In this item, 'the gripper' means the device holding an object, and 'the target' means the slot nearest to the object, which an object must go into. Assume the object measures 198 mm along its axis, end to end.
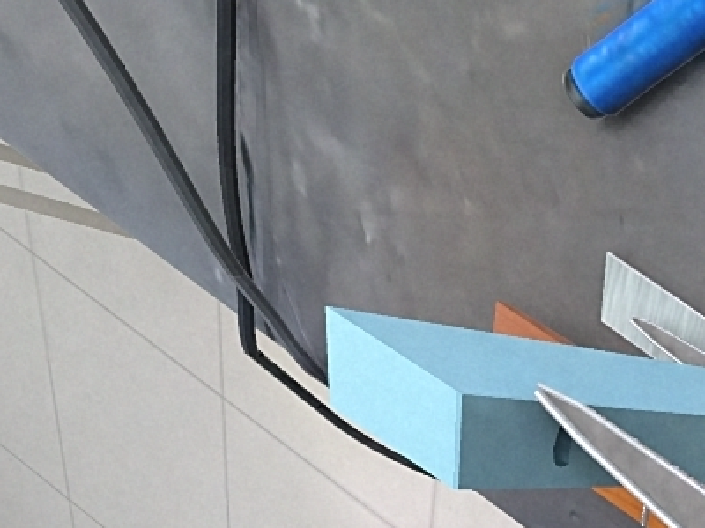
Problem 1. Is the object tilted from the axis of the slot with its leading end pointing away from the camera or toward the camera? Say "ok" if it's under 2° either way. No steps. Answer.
away
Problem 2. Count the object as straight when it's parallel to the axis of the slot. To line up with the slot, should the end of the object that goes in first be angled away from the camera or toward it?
toward
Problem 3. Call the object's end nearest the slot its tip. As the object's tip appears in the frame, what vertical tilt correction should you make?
Tip tilted down
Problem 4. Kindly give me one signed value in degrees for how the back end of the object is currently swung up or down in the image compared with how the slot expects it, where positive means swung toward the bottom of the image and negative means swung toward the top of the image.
+5°
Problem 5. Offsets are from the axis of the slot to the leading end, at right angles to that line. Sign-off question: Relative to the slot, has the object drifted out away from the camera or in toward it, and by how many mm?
In toward the camera, 9.4 mm
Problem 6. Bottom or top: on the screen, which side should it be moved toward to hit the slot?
bottom
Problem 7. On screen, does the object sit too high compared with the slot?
Yes
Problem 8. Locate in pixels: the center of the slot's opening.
(562, 444)
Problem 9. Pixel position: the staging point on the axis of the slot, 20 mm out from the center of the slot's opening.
(648, 500)
